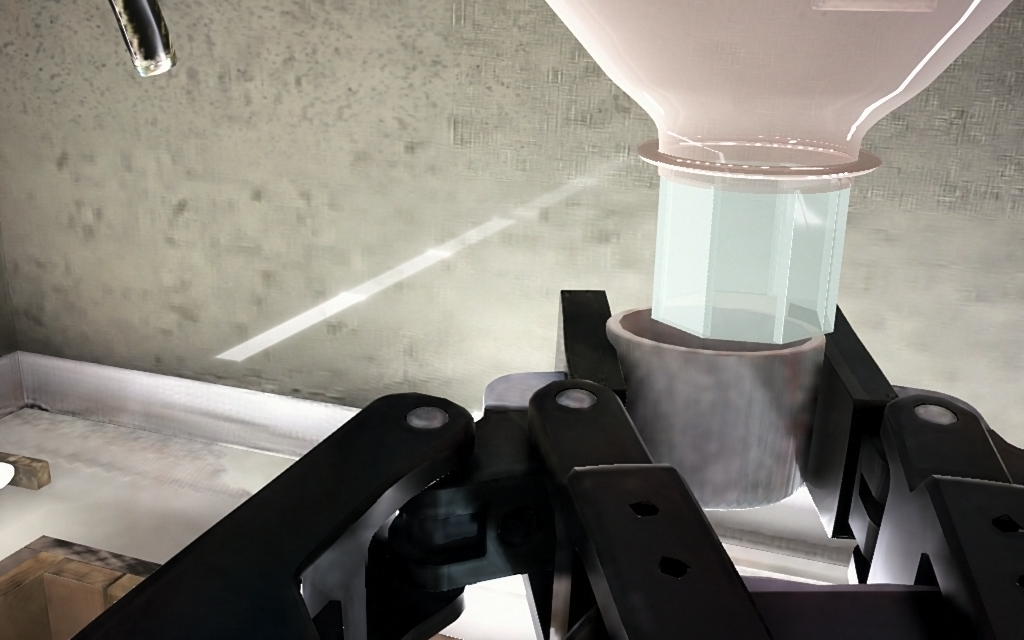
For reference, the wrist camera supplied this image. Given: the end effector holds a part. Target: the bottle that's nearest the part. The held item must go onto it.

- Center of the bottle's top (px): (739, 313)
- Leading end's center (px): (714, 325)
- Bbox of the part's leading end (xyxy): [606, 301, 825, 354]
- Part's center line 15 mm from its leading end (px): (705, 421)
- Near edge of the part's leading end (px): (710, 353)
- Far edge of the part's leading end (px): (717, 302)
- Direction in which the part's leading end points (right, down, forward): [0.04, -0.97, -0.24]
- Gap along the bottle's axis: 2.8 mm
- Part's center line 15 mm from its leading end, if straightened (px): (706, 418)
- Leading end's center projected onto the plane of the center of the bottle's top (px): (716, 307)
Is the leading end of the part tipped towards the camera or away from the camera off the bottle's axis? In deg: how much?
4° away
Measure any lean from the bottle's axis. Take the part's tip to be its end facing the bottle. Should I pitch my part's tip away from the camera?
No.
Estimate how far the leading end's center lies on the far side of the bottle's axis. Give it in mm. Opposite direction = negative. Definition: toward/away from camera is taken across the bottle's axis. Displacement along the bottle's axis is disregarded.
2.3
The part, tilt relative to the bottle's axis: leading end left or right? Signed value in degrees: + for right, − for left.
0
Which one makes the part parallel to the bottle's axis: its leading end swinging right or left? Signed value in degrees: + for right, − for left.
0
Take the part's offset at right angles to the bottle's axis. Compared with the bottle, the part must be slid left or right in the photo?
Right
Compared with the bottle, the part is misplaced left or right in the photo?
Left
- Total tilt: 4°
